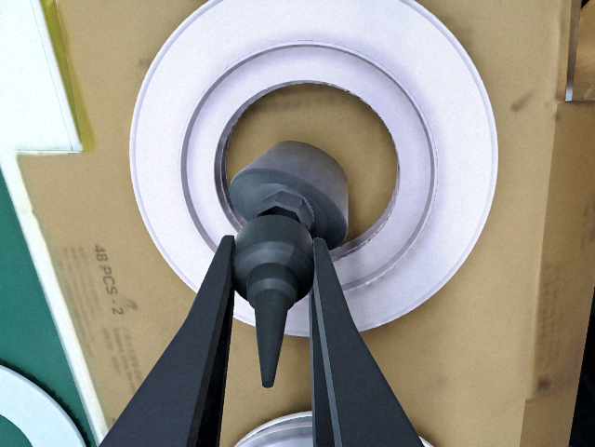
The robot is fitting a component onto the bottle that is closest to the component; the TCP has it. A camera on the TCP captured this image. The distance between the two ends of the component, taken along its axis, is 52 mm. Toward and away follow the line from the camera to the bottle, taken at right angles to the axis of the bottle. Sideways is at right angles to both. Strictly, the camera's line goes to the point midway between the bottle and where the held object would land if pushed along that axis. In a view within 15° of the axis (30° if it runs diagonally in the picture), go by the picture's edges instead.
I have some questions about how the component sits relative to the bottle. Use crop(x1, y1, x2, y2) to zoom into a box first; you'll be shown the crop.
crop(90, 150, 380, 440)
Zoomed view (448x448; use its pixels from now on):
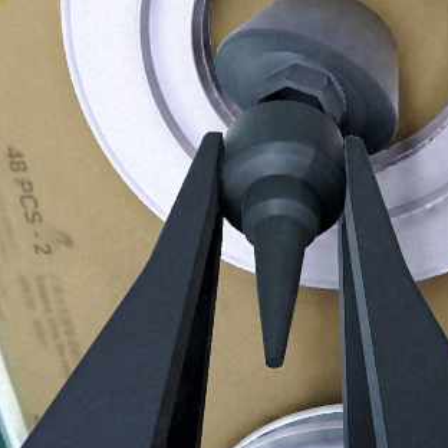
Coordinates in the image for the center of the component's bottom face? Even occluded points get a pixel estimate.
(284, 151)
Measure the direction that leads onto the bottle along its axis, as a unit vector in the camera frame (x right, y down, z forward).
[0.12, -0.33, 0.94]
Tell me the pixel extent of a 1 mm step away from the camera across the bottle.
4.2
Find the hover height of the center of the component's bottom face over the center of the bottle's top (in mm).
4.2
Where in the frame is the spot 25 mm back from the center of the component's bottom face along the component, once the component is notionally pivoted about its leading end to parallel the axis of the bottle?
(259, 205)
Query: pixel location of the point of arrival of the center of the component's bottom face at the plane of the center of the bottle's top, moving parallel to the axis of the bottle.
(287, 143)
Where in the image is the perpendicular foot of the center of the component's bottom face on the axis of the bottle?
(287, 132)
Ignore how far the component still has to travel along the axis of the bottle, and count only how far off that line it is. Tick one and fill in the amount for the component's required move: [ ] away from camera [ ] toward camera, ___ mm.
Toward camera, 4.3 mm
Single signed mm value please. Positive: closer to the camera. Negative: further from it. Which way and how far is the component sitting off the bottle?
-4.3
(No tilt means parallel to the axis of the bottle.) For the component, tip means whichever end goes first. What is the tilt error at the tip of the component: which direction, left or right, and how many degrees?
Left, 13°
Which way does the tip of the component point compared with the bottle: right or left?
Left
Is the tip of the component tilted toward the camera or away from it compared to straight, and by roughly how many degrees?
Toward the camera, 9°
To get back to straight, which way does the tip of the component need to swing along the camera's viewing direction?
Away from the camera
